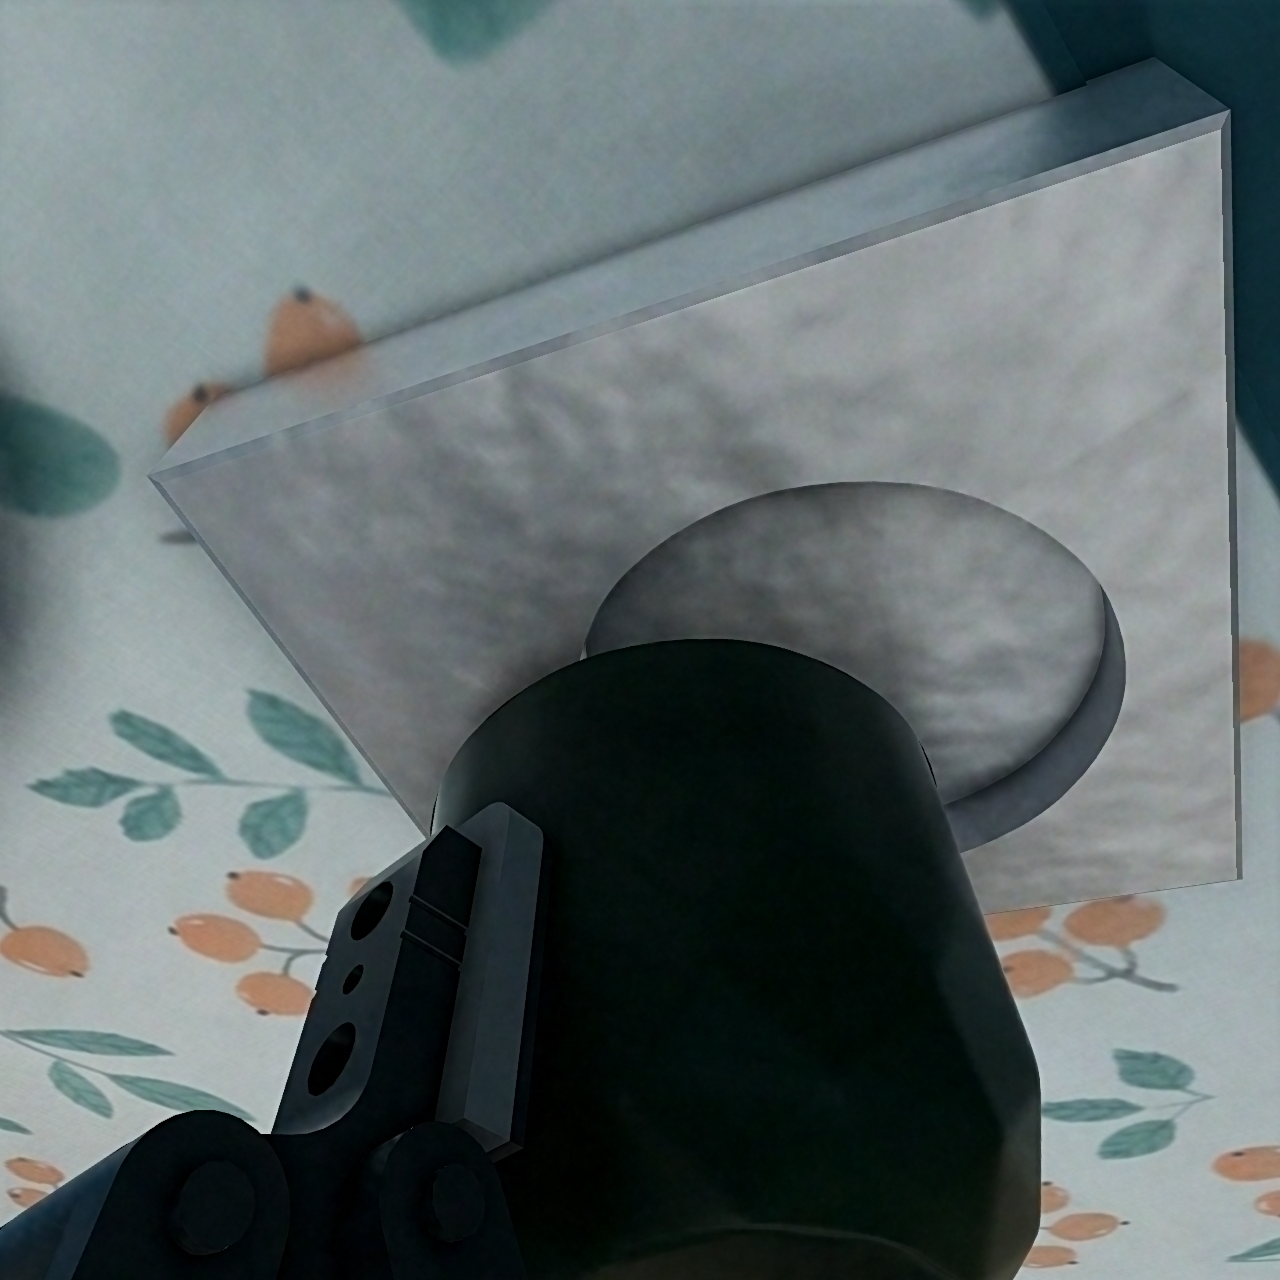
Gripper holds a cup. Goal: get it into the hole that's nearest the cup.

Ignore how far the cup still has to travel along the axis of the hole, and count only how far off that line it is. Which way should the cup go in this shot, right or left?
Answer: It should go right.
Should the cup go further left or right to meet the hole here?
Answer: right
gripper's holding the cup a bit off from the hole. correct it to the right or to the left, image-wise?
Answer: to the right
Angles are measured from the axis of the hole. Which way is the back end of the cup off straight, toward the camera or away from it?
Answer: Toward the camera, by 7°.
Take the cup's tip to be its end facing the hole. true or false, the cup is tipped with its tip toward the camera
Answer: false
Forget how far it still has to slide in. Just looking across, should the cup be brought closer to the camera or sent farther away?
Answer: closer
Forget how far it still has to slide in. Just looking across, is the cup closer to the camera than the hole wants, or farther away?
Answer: farther away
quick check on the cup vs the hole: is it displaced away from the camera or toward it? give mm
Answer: away from the camera, 16.8 mm
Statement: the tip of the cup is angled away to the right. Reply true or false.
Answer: false
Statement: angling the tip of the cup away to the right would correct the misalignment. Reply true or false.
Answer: true
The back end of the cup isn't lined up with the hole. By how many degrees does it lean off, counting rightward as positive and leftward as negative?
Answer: +8°
